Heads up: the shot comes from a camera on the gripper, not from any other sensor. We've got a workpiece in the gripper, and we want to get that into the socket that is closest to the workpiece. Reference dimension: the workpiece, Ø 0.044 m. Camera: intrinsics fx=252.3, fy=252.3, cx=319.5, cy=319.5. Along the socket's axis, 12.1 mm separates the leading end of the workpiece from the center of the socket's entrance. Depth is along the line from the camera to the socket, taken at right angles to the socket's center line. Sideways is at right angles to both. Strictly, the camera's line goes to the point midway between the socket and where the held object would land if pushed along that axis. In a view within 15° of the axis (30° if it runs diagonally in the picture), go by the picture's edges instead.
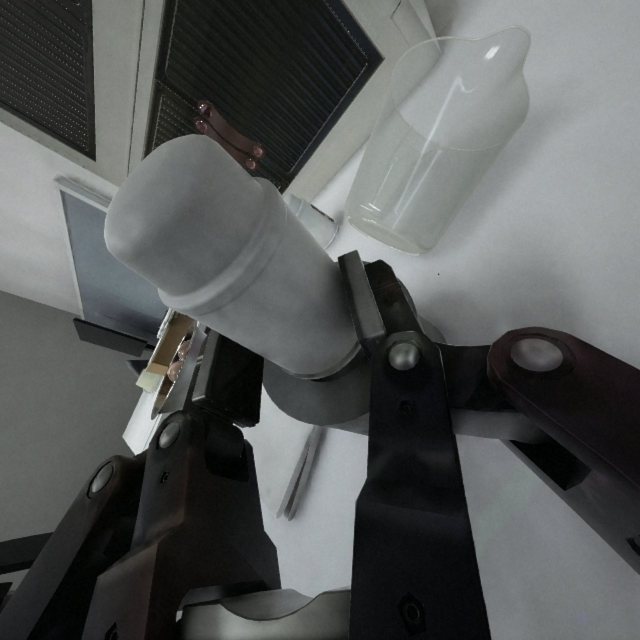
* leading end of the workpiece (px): (317, 325)
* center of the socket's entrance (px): (325, 331)
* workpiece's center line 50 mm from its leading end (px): (223, 247)
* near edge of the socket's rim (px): (361, 361)
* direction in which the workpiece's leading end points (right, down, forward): [0.46, 0.40, 0.79]
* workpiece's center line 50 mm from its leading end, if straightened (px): (223, 245)
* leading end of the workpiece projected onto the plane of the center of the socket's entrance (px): (330, 336)
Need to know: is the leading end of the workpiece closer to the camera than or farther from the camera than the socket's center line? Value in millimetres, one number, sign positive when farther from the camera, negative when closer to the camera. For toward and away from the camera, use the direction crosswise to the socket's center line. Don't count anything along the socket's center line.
-4
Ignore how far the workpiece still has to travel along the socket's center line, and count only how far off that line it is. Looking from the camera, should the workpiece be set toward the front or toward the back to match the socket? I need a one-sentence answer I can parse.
It should be set toward the back.
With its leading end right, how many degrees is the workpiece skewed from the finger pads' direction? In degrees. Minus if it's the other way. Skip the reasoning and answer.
5
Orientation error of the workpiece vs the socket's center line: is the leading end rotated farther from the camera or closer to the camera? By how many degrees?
farther, 1°
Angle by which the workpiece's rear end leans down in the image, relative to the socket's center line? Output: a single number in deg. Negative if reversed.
0
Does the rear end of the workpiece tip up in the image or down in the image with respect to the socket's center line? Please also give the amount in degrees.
0°
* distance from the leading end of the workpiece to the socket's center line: 4 mm
